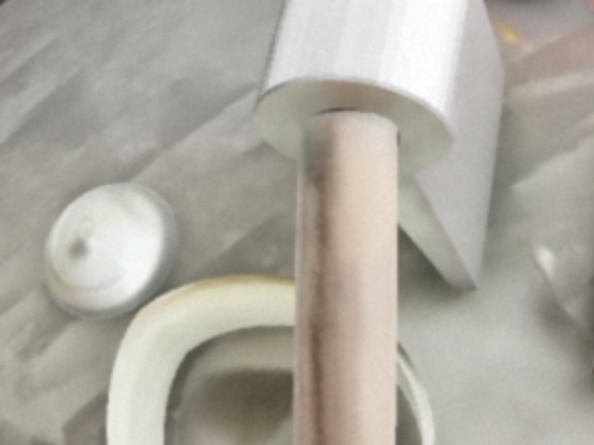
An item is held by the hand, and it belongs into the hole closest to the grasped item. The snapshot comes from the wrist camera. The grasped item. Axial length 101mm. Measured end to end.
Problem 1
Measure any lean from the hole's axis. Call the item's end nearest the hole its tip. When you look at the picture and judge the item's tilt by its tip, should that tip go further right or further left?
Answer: The tip should go further right.
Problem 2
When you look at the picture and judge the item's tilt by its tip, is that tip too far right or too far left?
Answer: The tip is too far left.
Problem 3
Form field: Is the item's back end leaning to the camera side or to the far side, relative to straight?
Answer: The back end leans 6° to the far side.
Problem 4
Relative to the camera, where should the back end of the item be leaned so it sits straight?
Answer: Toward the camera
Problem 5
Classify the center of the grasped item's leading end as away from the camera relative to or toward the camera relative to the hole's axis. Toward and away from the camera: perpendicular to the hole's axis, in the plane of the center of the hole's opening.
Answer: Toward
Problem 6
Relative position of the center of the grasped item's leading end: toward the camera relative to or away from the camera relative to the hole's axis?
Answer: Toward
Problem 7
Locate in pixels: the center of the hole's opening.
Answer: x=352, y=133
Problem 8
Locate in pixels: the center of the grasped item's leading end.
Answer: x=347, y=130
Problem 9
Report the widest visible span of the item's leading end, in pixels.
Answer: 98
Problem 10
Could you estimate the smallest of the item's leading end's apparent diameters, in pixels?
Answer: 37
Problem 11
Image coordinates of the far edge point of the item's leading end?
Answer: x=343, y=147
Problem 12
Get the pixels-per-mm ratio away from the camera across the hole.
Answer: 3.8
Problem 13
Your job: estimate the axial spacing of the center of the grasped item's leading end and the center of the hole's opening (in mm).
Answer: 4.0
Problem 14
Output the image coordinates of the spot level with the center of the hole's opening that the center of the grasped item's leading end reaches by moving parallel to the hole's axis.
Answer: x=353, y=102
